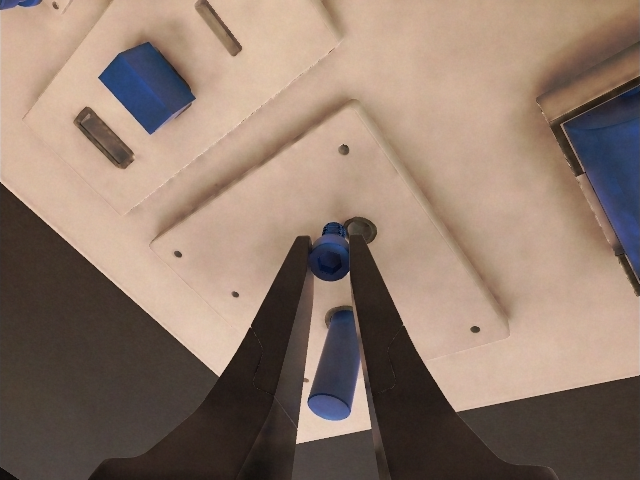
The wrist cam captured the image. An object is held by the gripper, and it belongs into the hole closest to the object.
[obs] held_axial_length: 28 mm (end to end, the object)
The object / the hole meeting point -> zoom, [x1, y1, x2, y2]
[290, 170, 430, 310]
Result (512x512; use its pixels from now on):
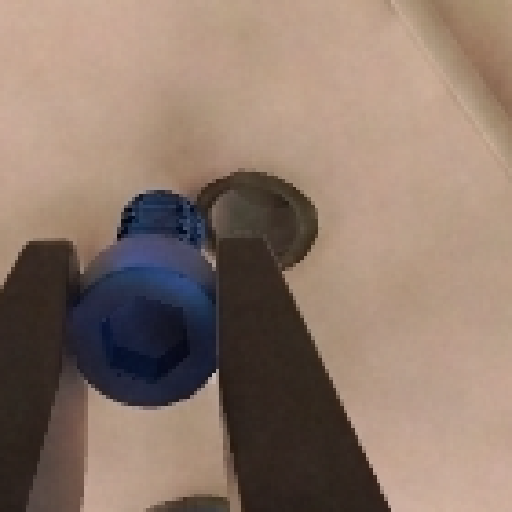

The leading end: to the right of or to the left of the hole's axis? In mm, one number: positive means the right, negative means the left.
-8.5

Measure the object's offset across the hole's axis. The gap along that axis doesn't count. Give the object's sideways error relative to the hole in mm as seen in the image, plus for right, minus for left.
-8.5 mm

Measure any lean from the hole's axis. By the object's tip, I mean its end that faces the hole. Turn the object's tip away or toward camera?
toward
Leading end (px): (161, 228)
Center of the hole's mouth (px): (254, 224)
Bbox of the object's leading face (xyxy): [120, 188, 203, 267]
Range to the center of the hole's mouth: 15.6 cm
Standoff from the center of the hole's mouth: 4.1 mm
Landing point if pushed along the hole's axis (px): (170, 205)
